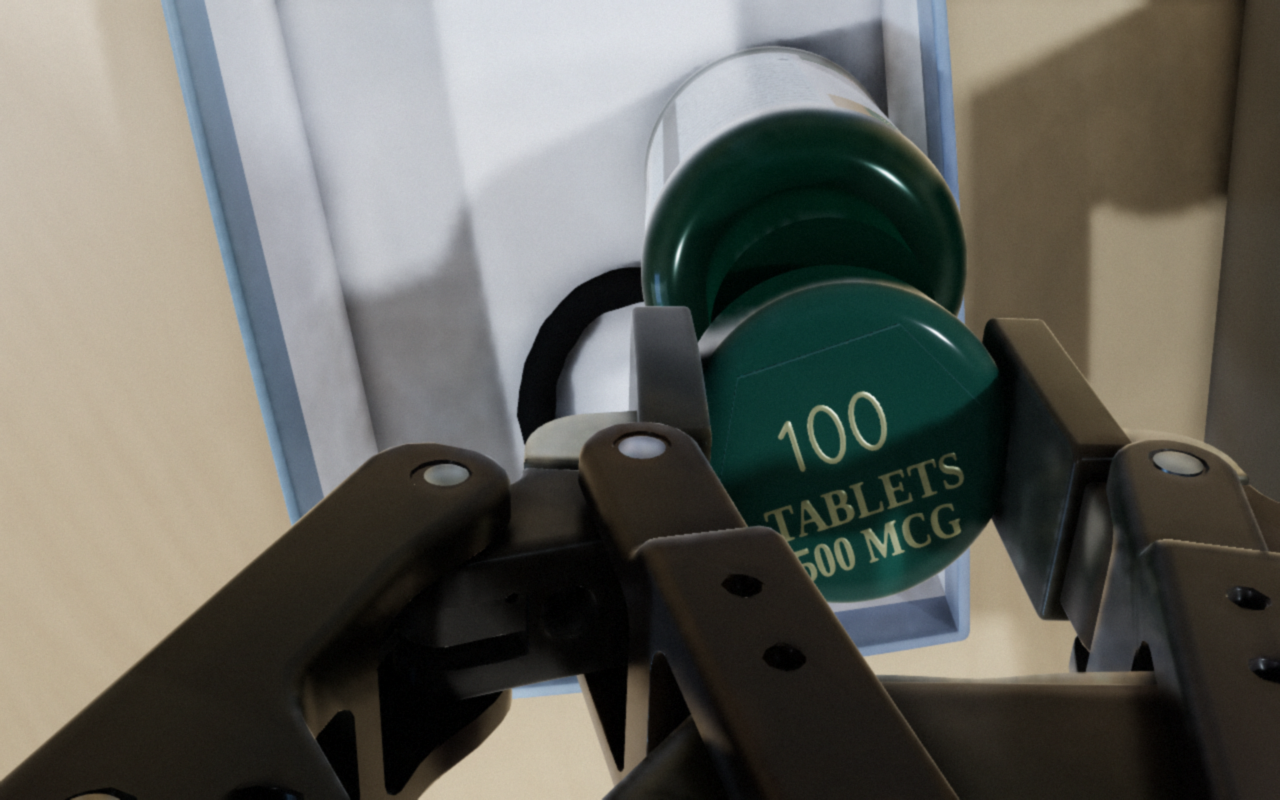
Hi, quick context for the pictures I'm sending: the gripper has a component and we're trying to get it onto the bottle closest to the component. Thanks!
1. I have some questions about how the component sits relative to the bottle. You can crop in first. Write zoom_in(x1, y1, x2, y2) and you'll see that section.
zoom_in(570, 110, 1070, 610)
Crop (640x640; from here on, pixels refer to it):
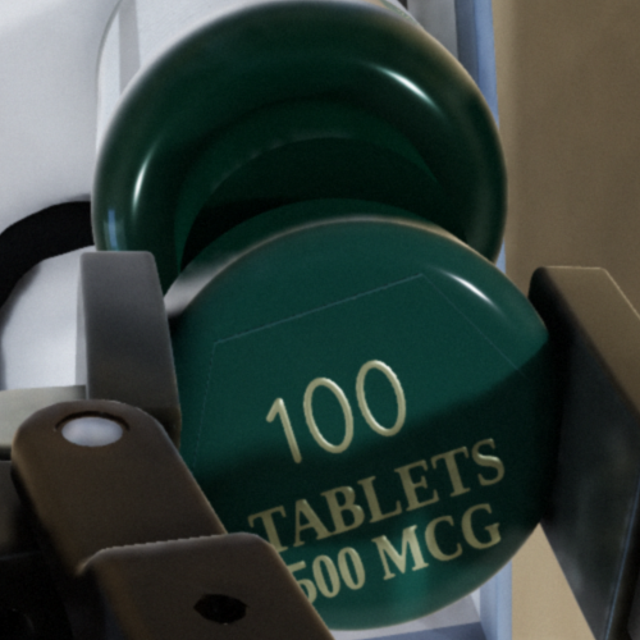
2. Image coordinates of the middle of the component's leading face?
(329, 388)
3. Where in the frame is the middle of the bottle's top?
(324, 278)
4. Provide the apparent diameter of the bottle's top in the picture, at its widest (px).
294 px
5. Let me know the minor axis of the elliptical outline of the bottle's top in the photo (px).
271 px
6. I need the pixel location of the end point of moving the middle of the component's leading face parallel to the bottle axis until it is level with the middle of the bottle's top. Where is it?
(317, 346)
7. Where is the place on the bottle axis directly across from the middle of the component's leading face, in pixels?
(337, 316)
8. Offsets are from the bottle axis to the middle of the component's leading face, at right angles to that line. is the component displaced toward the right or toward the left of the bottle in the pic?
toward the left
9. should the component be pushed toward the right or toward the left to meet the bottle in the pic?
toward the right
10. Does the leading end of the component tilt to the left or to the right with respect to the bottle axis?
left
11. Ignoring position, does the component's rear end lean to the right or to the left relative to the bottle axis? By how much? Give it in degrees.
right, 4 deg
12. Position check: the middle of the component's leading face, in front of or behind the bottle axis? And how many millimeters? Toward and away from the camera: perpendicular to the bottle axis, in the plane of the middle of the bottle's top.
behind, 7.2 mm
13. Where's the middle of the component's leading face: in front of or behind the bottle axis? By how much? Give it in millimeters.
behind, 7.2 mm
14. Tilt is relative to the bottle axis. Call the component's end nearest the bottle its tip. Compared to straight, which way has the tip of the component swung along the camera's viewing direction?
Away from the camera
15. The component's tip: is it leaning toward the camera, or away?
away
